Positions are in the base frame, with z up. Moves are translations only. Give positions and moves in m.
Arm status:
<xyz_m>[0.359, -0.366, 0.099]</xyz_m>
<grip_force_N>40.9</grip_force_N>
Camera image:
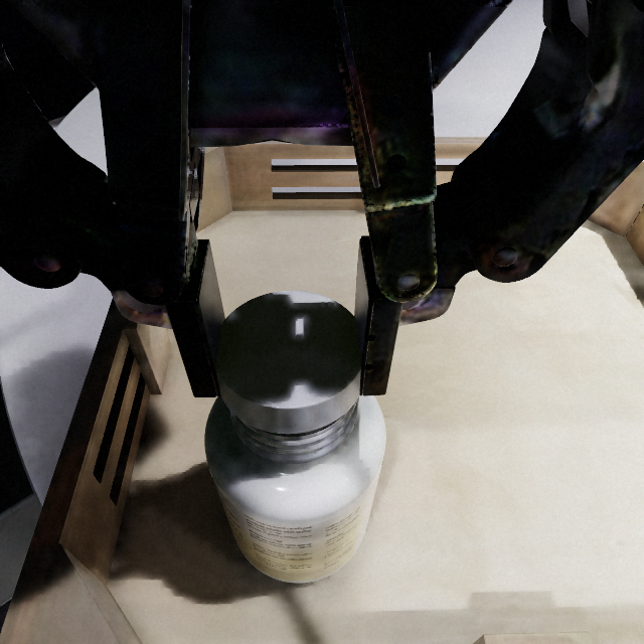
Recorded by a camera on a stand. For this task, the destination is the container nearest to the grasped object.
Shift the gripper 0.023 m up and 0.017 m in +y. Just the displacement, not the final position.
[0.000, 0.017, 0.023]

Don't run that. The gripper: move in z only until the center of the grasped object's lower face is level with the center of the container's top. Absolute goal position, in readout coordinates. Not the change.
[0.359, -0.366, 0.097]
